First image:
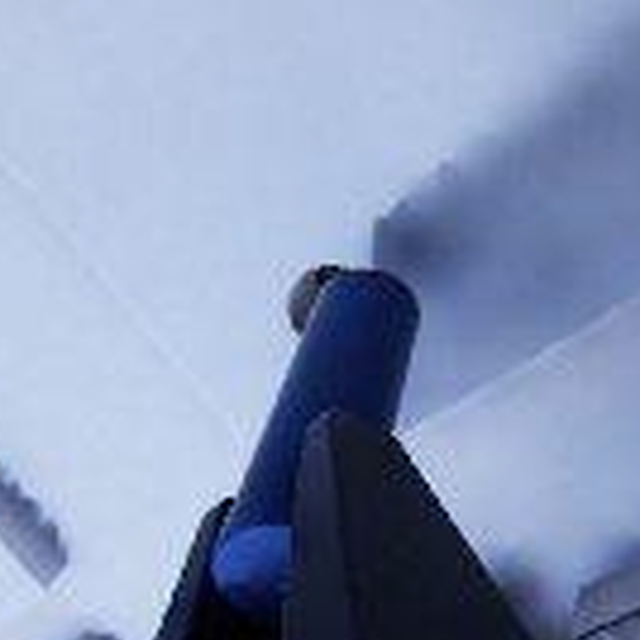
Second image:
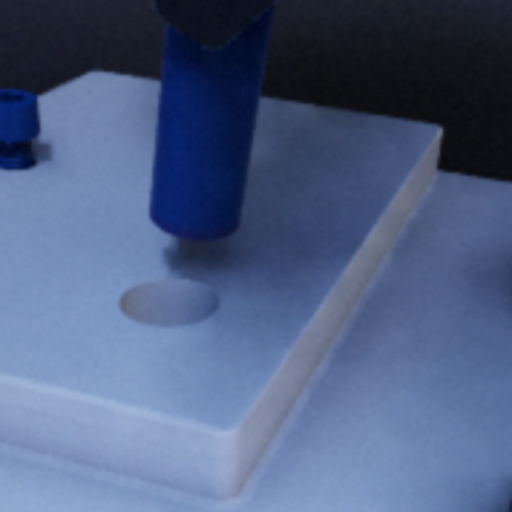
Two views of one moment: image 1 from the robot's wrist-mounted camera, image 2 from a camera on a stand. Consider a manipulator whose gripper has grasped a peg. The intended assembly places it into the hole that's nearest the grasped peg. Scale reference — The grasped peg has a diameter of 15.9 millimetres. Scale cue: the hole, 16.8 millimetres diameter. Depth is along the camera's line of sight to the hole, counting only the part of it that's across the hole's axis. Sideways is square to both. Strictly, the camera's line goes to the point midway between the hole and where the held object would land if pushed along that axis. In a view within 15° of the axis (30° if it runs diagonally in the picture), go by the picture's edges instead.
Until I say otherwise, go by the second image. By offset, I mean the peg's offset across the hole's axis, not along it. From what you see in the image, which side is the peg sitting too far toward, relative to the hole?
The right
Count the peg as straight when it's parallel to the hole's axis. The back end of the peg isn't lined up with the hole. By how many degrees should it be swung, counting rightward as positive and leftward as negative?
-6°
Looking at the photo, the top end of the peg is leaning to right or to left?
right
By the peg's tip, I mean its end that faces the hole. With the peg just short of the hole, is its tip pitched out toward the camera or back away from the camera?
Back away from the camera
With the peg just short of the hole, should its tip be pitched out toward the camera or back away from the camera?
Out toward the camera
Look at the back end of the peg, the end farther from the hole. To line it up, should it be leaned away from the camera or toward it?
Away
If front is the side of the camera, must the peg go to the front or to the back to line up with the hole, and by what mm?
To the front, 9.9 mm.
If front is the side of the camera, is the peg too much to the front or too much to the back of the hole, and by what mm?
Too much to the back, 9.9 mm.
